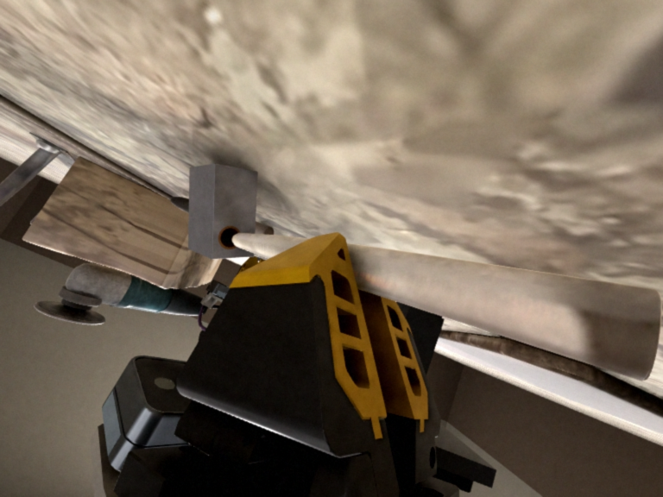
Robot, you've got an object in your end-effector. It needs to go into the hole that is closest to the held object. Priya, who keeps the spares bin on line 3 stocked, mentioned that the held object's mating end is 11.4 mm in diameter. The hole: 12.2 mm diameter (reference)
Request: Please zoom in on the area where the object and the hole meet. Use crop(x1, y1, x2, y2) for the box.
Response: crop(180, 180, 280, 280)
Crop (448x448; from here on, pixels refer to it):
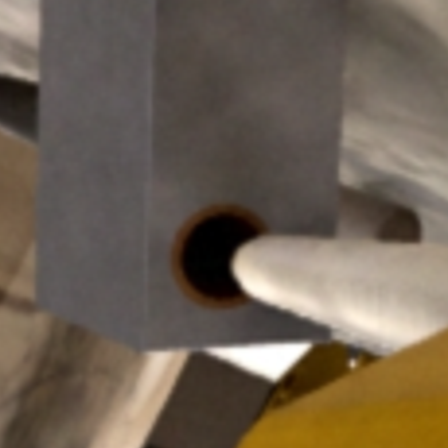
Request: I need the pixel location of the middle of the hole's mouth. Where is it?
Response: [224, 257]
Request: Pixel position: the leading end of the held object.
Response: [251, 263]
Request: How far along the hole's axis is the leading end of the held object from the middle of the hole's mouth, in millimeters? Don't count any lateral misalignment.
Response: 0 mm
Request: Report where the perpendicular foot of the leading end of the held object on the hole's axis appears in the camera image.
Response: [224, 257]
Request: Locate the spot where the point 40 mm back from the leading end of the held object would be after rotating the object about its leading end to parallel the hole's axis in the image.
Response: [406, 305]
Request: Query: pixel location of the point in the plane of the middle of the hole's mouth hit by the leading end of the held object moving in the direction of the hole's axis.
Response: [251, 263]
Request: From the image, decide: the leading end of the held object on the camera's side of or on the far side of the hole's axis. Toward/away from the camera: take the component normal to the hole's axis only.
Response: Far side
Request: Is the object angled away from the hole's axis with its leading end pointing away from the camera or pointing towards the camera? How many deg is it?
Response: Towards, 1.3°
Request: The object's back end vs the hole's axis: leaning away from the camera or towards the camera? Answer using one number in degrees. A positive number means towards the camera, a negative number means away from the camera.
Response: -1.3
